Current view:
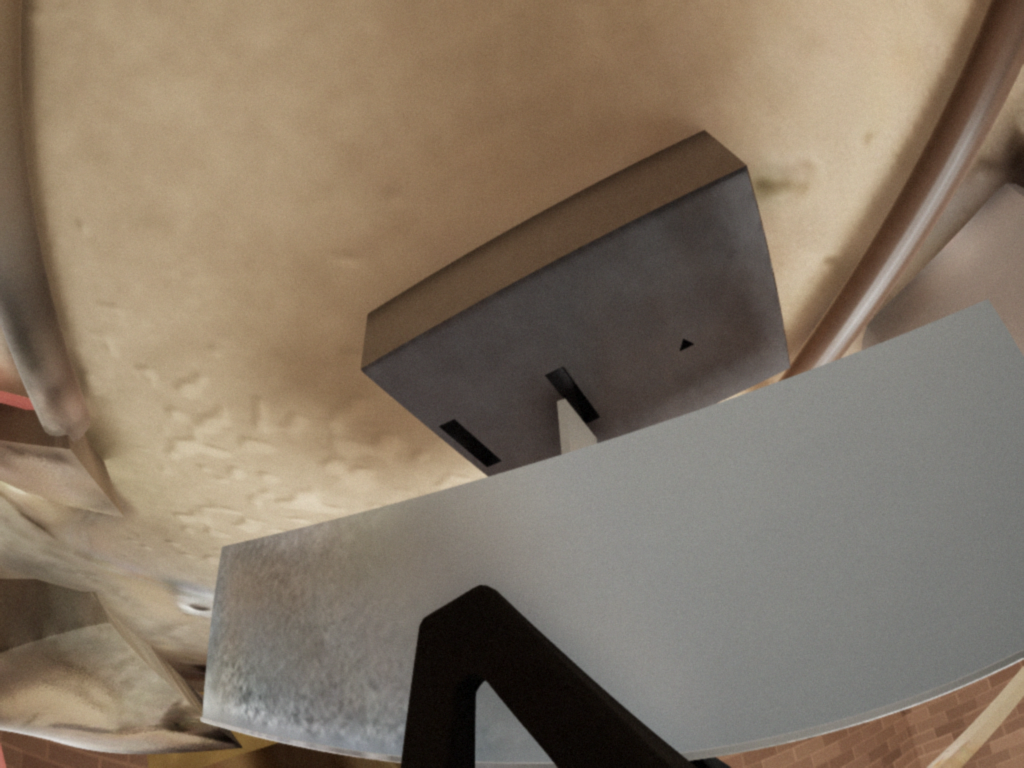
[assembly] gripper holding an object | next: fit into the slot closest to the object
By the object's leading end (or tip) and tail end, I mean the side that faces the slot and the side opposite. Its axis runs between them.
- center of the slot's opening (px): (574, 397)
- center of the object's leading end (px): (577, 420)
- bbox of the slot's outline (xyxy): [544, 366, 600, 424]
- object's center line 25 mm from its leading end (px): (586, 495)
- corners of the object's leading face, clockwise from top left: (556, 401), (565, 398), (596, 437), (588, 439)
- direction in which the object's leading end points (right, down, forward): [-0.03, -0.78, 0.62]
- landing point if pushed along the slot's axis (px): (576, 415)
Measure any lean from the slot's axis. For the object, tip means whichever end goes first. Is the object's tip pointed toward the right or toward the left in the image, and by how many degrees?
Toward the right, 6°
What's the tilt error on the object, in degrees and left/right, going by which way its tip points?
6° right
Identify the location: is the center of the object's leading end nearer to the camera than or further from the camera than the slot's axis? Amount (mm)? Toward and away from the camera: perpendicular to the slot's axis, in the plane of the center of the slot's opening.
9 mm further
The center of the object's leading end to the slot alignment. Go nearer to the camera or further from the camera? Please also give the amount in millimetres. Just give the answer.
9 mm nearer
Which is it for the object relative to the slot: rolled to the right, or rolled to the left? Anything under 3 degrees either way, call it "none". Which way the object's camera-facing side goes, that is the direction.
none
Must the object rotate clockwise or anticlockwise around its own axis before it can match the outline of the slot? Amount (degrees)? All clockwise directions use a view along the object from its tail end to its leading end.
0 degrees
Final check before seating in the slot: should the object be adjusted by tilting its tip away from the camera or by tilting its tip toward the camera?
It should be adjusted by tilting its tip 3° away from the camera.
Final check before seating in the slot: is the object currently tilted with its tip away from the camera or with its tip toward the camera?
It is tilted with its tip 3° toward the camera.
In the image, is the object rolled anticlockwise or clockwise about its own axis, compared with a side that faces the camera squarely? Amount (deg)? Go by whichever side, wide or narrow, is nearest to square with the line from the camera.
19 degrees anticlockwise
